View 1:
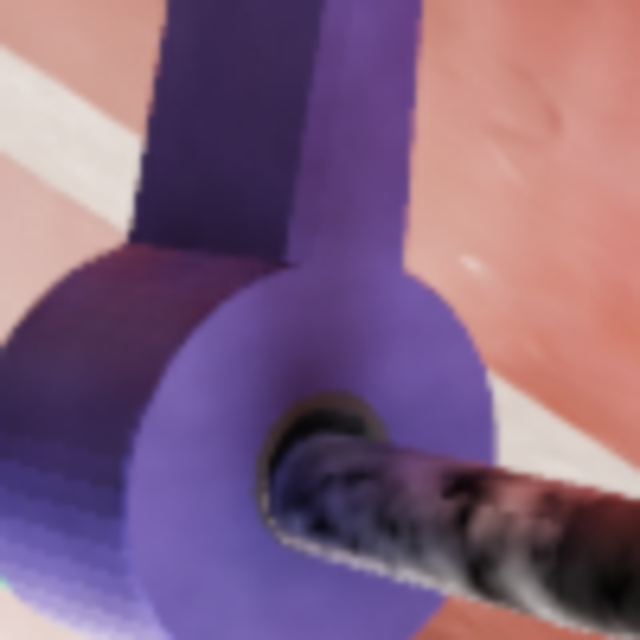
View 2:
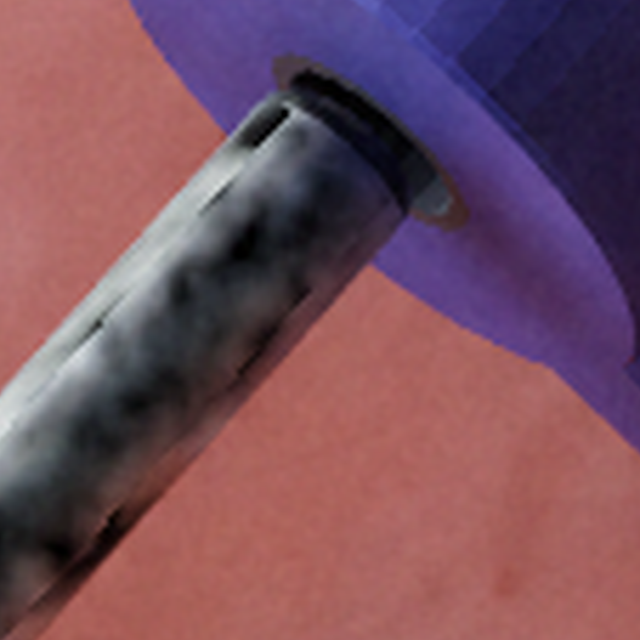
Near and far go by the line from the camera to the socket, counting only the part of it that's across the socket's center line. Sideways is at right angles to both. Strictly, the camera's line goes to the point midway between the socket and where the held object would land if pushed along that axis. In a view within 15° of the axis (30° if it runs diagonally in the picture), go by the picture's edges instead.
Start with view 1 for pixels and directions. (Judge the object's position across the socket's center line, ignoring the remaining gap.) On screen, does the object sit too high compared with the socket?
No
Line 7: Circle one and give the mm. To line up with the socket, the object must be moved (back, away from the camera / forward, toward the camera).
Back, away from the camera, 1.6 mm
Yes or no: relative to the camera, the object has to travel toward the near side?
No
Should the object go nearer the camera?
No
